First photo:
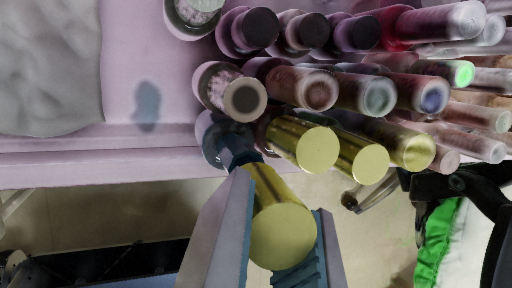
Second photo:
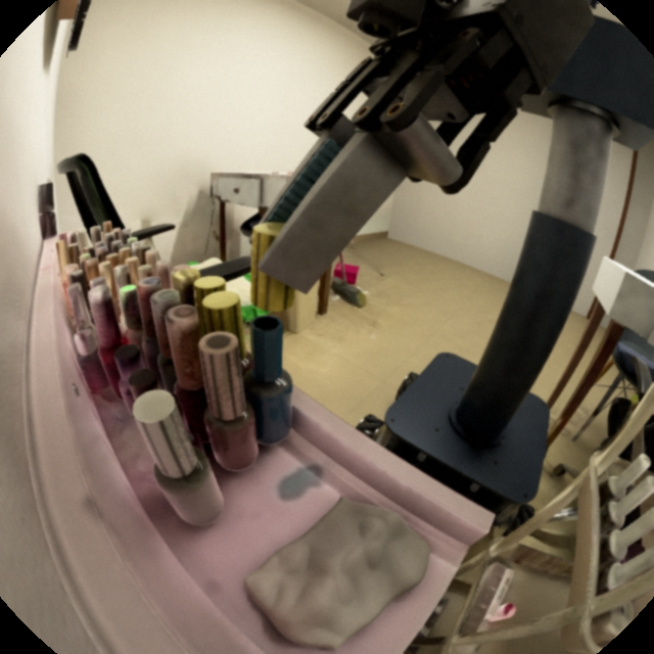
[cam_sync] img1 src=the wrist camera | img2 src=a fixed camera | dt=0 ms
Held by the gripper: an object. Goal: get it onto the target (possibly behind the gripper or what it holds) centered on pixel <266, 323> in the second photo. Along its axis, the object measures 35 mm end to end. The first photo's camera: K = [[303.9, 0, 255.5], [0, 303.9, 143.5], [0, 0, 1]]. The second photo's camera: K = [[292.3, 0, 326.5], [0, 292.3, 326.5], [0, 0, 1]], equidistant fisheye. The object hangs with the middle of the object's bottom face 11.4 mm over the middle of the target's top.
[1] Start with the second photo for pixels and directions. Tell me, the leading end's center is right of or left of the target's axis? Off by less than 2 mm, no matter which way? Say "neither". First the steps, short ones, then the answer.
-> Leading end at (272, 300), target at (266, 323)
Gap along the axis ≈ 11.4 mm
Pushed straight on, it lands at (272, 321)
Its miss has a component of 5.9 px right
Scale that way ≈ 2.04 px/mm
Offset = 5.9 / 2.04 = 2.9 mm
Final answer: right
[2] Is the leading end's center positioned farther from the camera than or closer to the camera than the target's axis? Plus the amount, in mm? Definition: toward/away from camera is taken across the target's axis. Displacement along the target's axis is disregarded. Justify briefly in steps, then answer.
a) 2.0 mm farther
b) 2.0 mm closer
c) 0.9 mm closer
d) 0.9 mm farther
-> The second photo: leading end at (272, 300), target at (266, 323)
The first photo: leading end at (253, 188), target at (247, 169)
Let g be the gap along the axis, d the offset away from the second photo's camera, and s the offset to the right in the second photo
s ≈ 2.9 mm
In the second photo it looks 10.7 mm out along the axis: 0.86 g + 0.51 d - 0.01 s = 10.7
In the first photo it looks 7.1 mm out along the axis: 0.42 g + 0.88 d + 0.21 s = 7.1
Solving: g = 11.3 mm, d = 2.0 mm
Final answer: a
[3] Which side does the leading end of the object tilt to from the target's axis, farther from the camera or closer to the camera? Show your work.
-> If it were straight, the object would be seen about 64° from end-on
It's seen about 60° from end-on
Its back end leans 64 - 60 = 4° closer to the camera, so its leading end points farther from the camera
Final answer: farther
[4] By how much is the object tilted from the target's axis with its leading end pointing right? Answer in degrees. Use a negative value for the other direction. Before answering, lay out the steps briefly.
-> Leading end at (272, 300)
30 mm back along its center line: (276, 239)
If it were straight, that would be at (275, 238)
The difference has a component of 1.4 px right
At about 2.33 px/mm, that's 1.4 / 2.33 = 0.6 mm
Its back end leans asin(0.6 / 30) = 1° that way, so its leading end points left
Final answer: -1
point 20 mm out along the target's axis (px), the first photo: (262, 188)
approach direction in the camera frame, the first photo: [-0.28, -0.26, 0.92]
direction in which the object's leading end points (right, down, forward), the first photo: [-0.22, -0.24, 0.95]
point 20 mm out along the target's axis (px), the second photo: (266, 284)
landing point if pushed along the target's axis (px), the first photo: (246, 177)
